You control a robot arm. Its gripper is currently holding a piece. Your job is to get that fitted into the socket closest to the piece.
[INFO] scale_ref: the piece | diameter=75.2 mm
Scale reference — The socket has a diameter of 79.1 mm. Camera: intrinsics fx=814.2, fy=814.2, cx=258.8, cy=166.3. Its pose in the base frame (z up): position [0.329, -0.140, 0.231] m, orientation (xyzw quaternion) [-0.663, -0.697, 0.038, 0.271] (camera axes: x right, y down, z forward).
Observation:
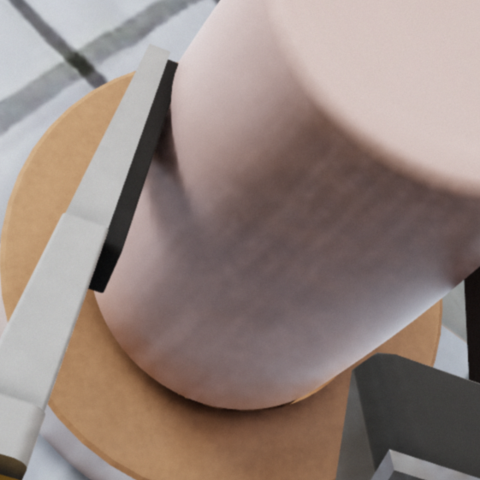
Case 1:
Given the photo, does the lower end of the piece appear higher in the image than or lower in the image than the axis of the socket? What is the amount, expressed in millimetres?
lower, 2.9 mm

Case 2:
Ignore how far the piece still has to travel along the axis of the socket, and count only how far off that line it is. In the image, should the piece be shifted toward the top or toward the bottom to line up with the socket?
Toward the top

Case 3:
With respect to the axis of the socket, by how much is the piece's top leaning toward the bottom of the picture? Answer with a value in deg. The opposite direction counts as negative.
-1

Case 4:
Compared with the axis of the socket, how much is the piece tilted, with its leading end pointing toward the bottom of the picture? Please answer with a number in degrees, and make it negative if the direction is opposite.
+1

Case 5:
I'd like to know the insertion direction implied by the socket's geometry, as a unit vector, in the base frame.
[0.00, 0.00, -1.00]

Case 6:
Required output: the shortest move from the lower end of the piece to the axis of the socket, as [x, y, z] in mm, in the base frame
[-2.9, 3.0, 0.0]

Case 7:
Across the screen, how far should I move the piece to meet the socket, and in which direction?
2.9 mm to the right

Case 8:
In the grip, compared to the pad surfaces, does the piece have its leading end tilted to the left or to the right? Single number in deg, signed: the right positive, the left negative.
0

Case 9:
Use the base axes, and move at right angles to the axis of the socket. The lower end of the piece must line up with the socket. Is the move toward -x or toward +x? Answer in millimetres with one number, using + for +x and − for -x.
-2.9

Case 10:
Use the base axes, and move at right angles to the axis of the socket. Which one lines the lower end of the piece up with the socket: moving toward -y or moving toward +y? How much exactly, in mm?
+y, 3.0 mm

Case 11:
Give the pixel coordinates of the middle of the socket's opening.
[240, 257]

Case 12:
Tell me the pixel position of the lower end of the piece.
[236, 260]

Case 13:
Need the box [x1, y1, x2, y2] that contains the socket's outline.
[89, 124, 375, 411]

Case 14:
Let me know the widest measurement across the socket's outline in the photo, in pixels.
300 px

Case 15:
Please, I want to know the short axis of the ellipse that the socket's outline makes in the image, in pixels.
270 px

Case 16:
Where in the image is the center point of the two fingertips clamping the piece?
[330, 146]

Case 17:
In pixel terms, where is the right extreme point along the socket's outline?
[375, 273]

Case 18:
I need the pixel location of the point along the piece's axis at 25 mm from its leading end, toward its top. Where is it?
[268, 223]

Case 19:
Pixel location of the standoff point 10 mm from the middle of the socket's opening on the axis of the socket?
[252, 244]

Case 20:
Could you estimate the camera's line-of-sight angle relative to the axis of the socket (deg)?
26 degrees

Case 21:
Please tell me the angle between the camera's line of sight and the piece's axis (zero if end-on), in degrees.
26 degrees

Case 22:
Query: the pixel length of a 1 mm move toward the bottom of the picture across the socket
3.6

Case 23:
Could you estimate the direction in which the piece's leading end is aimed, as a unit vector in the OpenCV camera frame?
[-0.32, 0.43, 0.84]

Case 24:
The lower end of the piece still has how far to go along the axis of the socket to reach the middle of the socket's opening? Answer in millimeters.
5.6 mm

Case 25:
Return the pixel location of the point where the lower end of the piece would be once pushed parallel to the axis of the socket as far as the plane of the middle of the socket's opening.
[229, 266]
